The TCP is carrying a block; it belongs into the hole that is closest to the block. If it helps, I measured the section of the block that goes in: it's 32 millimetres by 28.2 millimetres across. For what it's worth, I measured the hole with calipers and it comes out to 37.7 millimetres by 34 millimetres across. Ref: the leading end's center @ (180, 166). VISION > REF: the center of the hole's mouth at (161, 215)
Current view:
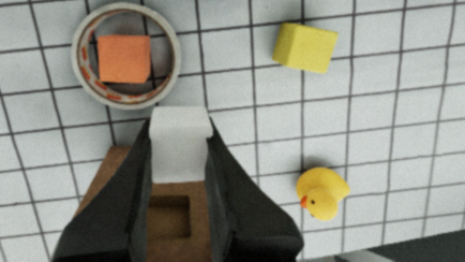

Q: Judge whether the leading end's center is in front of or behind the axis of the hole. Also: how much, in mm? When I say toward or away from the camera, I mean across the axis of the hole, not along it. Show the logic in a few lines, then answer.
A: Leading end at (180, 166), hole at (161, 215)
Gap along the axis ≈ 38.9 mm
Pushed straight in, it lands at (180, 221)
Its miss has a component of 7.9 px toward the viewer
Scale that way ≈ 1.34 px/mm
Offset = 7.9 / 1.34 = 5.9 mm
Final answer: 5.9 mm in front
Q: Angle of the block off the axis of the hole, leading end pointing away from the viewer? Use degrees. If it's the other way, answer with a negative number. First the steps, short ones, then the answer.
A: If it were straight, the block would be seen about 55° from end-on
It's seen about 51° from end-on
Its rear end leans 55 - 51 = 4° toward the viewer, so its leading end points away from the viewer
Final answer: 4
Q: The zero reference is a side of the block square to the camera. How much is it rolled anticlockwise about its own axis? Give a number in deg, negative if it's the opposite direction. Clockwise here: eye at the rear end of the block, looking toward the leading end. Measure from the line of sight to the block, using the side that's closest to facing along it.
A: 1
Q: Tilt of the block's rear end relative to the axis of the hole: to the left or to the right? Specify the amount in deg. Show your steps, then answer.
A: Leading end at (180, 166)
30 mm back along its center line: (180, 120)
If it were straight, that would be at (180, 118)
The difference has a component of 0.7 px to the left
At about 1.8 px/mm, that's 0.7 / 1.8 = 0.4 mm
Its rear end leans asin(0.4 / 30) = 1° that way, so its leading end points to the right
Final answer: 1 deg left
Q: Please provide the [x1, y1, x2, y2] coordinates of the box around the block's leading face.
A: [151, 150, 210, 185]
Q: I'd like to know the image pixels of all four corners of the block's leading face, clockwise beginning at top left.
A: (155, 152), (204, 150), (210, 182), (151, 185)
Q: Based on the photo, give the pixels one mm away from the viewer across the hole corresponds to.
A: 1.3
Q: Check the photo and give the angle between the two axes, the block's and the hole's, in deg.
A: 4
